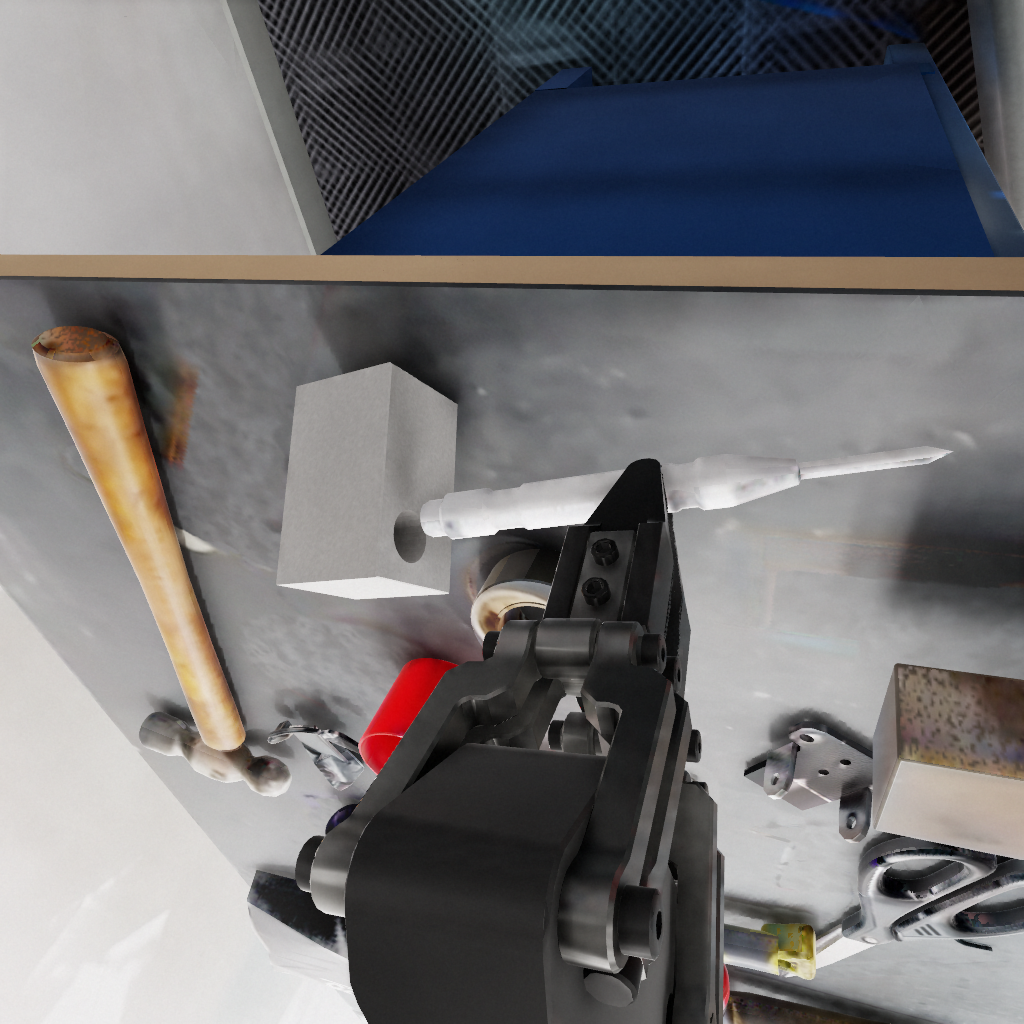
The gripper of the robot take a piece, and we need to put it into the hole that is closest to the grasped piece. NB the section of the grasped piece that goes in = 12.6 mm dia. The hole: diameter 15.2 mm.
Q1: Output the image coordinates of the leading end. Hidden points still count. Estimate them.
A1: (426, 519)
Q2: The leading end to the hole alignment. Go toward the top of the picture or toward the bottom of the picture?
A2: down
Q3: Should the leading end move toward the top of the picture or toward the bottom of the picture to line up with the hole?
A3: down
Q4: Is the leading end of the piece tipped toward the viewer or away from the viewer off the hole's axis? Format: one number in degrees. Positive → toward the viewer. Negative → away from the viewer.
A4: 9.9
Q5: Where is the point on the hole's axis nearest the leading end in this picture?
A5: (432, 534)
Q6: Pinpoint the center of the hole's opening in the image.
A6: (410, 536)
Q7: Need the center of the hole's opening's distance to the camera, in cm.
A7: 20.6 cm
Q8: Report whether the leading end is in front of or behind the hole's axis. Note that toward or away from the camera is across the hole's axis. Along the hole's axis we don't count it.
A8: in front
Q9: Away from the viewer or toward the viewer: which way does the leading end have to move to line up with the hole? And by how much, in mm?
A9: away, 2.0 mm
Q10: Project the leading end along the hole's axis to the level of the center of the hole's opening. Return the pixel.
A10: (404, 522)
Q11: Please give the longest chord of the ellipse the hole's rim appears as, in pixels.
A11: 54 px
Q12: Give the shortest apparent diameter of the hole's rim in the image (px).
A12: 32 px
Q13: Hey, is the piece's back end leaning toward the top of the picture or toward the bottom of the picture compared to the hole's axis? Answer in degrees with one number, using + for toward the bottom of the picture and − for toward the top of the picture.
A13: -0.5
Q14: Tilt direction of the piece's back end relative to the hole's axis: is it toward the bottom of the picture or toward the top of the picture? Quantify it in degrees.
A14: up, 0.5°
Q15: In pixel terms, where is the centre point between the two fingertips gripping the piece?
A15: (651, 473)
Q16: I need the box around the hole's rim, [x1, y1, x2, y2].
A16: [393, 509, 426, 563]
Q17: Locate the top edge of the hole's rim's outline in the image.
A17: (407, 509)
